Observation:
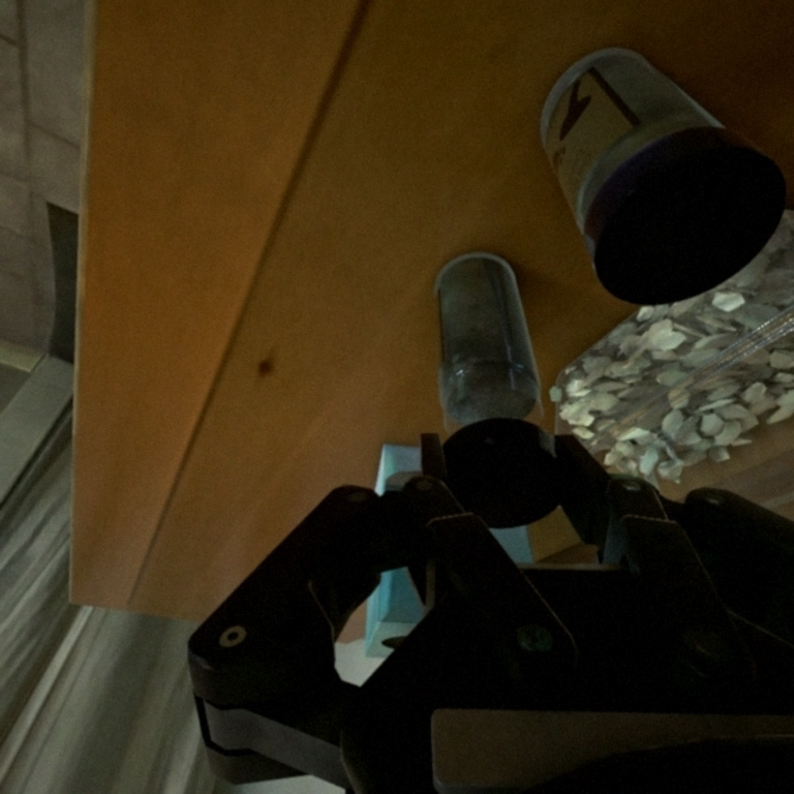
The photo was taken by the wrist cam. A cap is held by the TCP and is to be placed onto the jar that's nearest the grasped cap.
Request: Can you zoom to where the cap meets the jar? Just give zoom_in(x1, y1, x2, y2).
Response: zoom_in(350, 330, 600, 580)
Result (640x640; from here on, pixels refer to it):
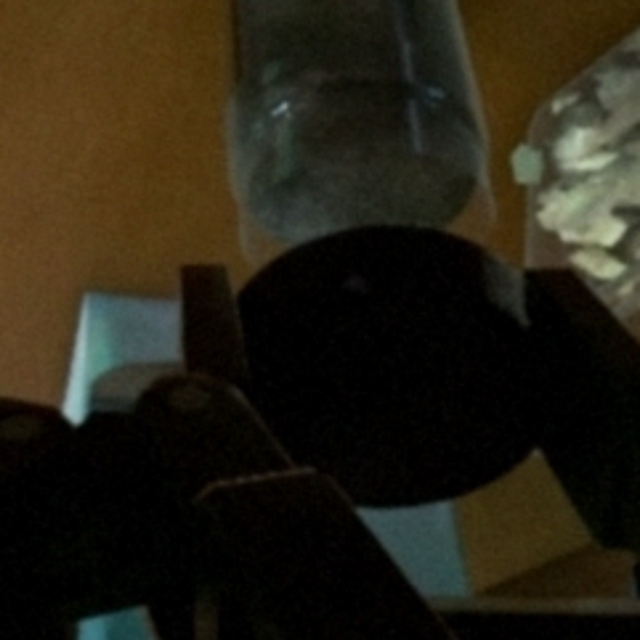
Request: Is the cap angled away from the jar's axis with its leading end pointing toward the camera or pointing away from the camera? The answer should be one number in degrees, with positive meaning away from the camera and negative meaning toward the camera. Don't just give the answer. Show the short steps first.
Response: If it were straight, the cap would be seen about 59° from end-on
It's seen about 46° from end-on
Its tail end leans 59 - 46 = 13° toward the camera, so its leading end points away from the camera
Answer: 13
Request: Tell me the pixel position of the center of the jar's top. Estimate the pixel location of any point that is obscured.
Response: (360, 191)
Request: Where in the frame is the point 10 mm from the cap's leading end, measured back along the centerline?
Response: (385, 394)
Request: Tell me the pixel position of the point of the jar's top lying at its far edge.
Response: (369, 256)
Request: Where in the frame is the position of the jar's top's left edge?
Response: (246, 206)
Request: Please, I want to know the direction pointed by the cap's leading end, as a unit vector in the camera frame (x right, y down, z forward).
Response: [0.07, -0.61, 0.79]
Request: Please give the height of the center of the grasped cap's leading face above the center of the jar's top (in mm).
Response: 29.5
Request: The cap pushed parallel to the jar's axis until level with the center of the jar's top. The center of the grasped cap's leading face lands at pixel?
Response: (356, 183)
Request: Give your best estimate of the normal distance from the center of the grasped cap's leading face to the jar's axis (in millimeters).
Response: 2.2
